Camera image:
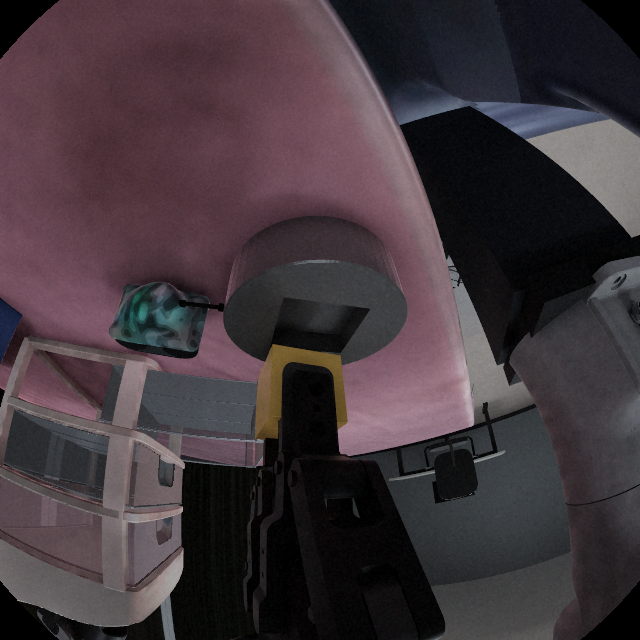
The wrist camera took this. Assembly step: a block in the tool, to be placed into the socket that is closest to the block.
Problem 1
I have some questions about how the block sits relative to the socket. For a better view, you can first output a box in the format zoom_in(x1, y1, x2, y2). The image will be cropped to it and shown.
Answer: zoom_in(160, 200, 410, 450)
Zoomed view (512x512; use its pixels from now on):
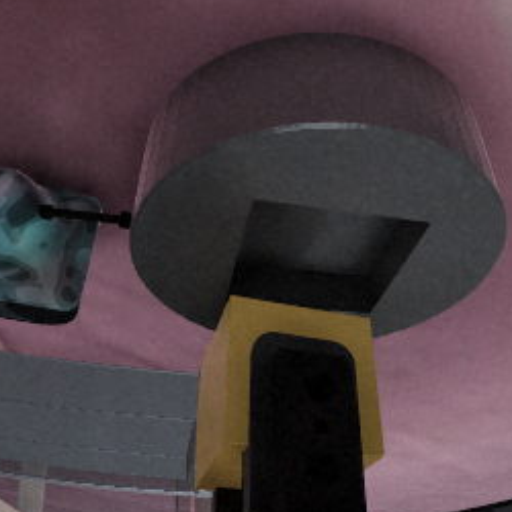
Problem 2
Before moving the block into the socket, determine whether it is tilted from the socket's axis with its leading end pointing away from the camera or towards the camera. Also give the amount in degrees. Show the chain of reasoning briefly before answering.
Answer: If it were straight, the block would be seen about 64° from end-on
It's seen about 60° from end-on
Its back end leans 64 - 60 = 4° towards the camera, so its leading end points away from the camera
=> away, 4°
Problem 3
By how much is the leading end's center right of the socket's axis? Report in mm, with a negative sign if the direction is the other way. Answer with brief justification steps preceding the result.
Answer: Leading end at (279, 344), socket at (320, 265)
Gap along the axis ≈ 11.2 mm
Pushed straight in, it lands at (278, 304)
Its miss has a component of 42.8 px left
Scale that way ≈ 4.19 px/mm
Offset = 42.8 / 4.19 = 10.2 mm
=> -10.2
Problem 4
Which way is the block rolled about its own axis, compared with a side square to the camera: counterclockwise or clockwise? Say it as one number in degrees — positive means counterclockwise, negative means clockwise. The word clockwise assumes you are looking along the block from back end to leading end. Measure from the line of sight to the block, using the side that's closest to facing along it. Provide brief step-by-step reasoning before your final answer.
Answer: Across its leading end, its midline runs from (213, 333) to (341, 353)
Square to the camera, that would run from (212, 344) to (346, 343)
So it's rolled about 18° clockwise
=> -18
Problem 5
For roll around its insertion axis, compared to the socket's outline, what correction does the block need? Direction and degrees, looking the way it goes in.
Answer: Counterclockwise 6°
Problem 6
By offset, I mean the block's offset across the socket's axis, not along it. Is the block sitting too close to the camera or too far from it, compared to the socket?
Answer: Too far
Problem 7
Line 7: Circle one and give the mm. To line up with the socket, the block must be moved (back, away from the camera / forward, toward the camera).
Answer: Forward, toward the camera, 17.0 mm
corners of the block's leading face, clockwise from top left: (230, 294), (370, 317), (317, 382), (200, 366)
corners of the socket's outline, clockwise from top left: (252, 199), (431, 222), (369, 313), (225, 300)
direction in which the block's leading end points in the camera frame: [-0.05, -0.77, 0.64]
